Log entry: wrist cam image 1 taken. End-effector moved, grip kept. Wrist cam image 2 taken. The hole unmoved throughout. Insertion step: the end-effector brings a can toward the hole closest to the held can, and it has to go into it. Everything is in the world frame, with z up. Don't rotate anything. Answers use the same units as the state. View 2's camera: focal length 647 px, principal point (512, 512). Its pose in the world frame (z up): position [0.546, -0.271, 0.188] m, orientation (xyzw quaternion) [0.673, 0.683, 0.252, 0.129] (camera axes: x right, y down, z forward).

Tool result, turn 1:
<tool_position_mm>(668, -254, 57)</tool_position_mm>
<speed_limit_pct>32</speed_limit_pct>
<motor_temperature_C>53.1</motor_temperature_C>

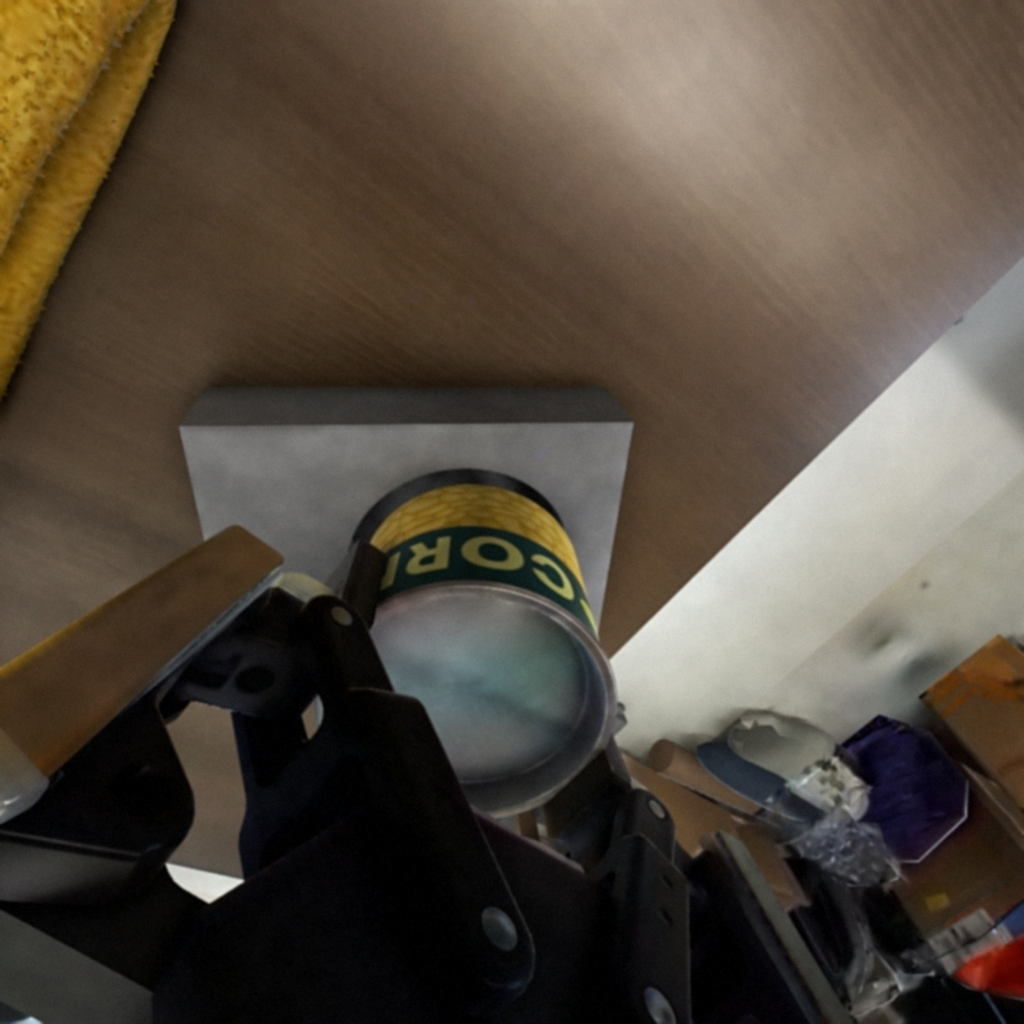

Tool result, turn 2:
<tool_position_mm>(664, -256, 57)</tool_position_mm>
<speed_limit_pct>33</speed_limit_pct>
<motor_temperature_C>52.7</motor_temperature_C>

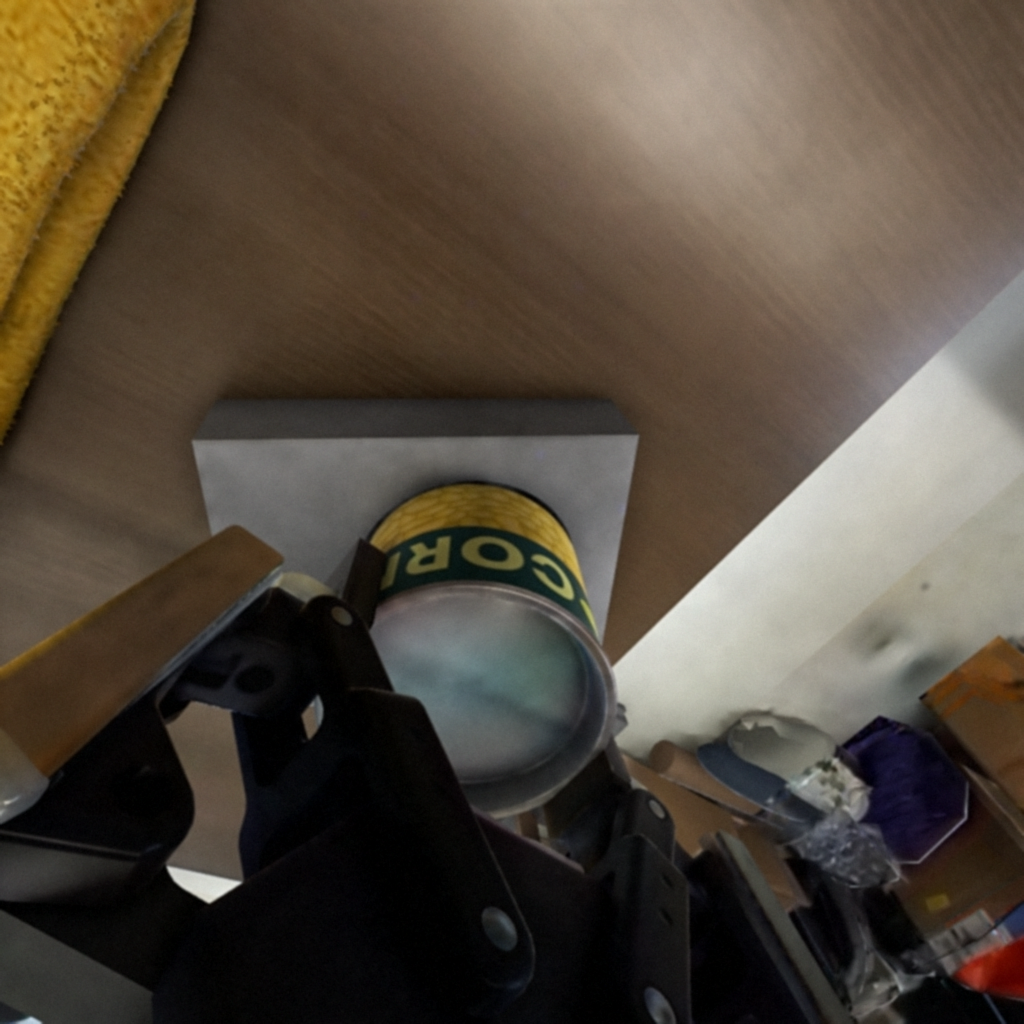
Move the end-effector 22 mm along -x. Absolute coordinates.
(642, -256, 57)
